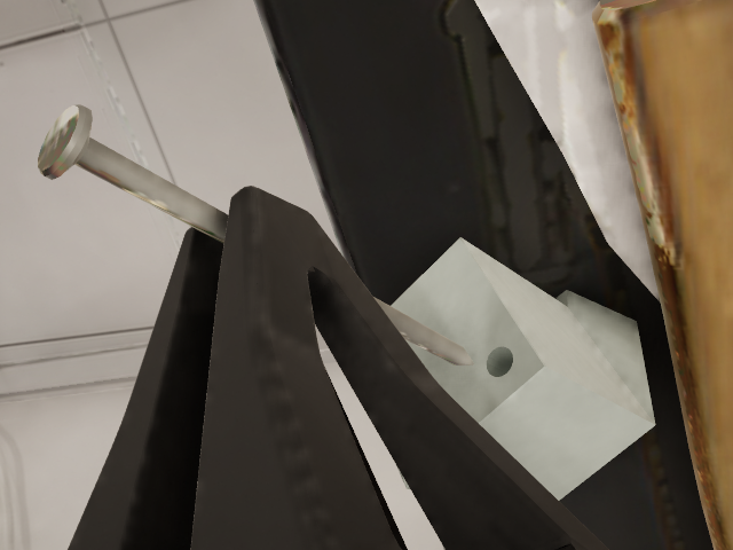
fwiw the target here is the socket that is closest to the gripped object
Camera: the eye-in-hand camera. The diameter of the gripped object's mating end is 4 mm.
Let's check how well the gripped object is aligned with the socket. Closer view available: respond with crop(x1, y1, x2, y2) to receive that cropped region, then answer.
crop(330, 270, 510, 450)
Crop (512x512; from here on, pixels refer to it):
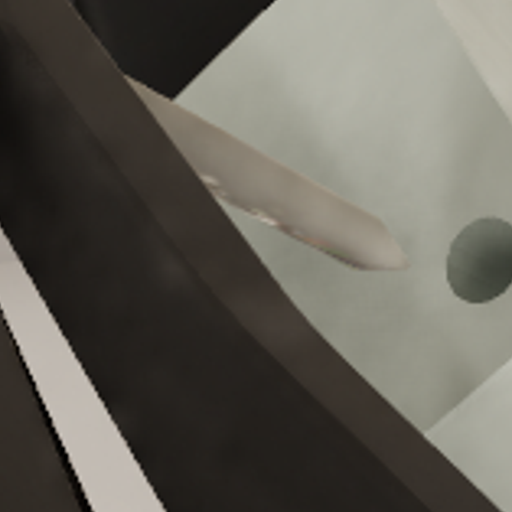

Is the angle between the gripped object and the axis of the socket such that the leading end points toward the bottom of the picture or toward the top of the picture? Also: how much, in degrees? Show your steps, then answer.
Leading end at [405, 265]
20 mm back along its center line: [220, 164]
If it were straight, that would be at [217, 175]
The difference has a component of 10.8 px toward the top of the picture
At about 16.09 px/mm, that's 10.8 / 16.09 = 0.7 mm
Its rear end leans asin(0.7 / 20) = 2° that way, so its leading end points toward the bottom of the picture
=> 2 deg down

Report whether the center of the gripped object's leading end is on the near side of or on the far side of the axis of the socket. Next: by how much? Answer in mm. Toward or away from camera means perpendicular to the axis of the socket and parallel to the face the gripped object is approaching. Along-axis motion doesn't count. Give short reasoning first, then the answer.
Leading end at [405, 265], socket at [483, 259]
Gap along the axis ≈ 3.8 mm
Pushed straight in, it lands at [437, 280]
Its miss has a component of 32.5 px to the far side
Scale that way ≈ 11.63 px/mm
Offset = 32.5 / 11.63 = 2.8 mm
=> 2.8 mm to the far side
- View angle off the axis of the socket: 38 deg
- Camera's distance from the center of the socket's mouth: 15.5 cm
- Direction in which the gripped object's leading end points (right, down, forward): [0.66, 0.39, 0.64]
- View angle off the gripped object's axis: 40 deg
